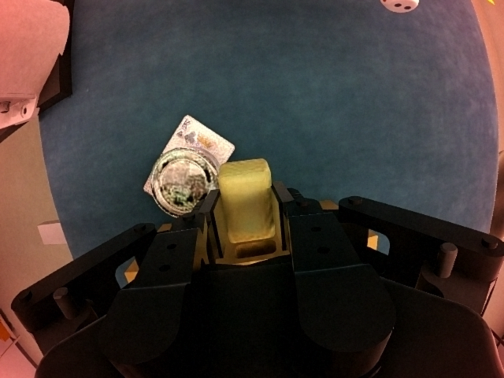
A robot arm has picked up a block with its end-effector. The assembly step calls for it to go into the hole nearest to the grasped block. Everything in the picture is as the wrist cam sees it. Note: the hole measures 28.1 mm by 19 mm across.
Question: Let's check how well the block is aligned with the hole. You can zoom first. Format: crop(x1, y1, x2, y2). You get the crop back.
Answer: crop(170, 140, 380, 350)
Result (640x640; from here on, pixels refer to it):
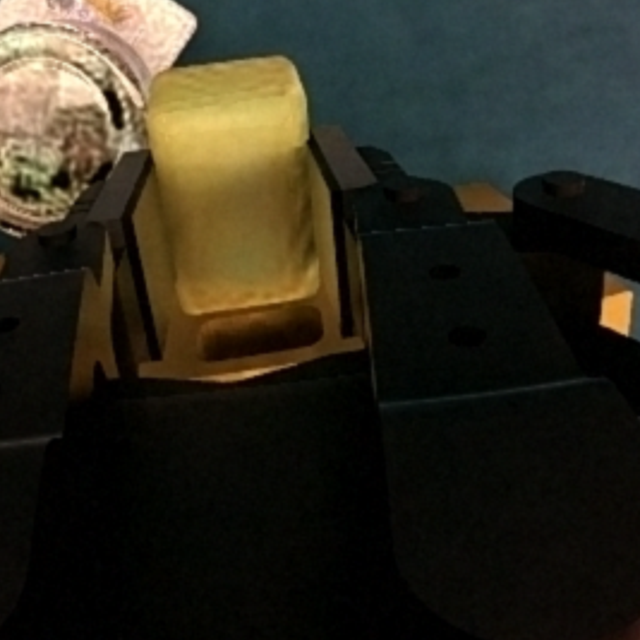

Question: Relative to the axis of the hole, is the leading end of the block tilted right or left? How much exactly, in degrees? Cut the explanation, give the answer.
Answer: 0°

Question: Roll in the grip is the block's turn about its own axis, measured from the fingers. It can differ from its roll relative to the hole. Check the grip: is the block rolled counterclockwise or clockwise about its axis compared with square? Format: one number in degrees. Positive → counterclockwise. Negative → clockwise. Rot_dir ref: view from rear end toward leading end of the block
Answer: +1

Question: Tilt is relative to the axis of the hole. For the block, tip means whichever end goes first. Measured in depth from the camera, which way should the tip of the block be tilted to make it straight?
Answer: Toward the camera

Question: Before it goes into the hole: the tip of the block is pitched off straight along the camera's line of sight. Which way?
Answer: Away from the lens

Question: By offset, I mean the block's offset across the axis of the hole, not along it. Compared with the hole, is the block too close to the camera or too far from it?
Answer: Too close
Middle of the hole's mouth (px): (260,332)
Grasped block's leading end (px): (251,289)
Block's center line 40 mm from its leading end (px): (222,89)
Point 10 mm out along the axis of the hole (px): (253,291)
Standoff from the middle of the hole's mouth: 16 mm
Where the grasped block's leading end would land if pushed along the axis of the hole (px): (262,360)
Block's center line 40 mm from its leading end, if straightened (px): (219,81)
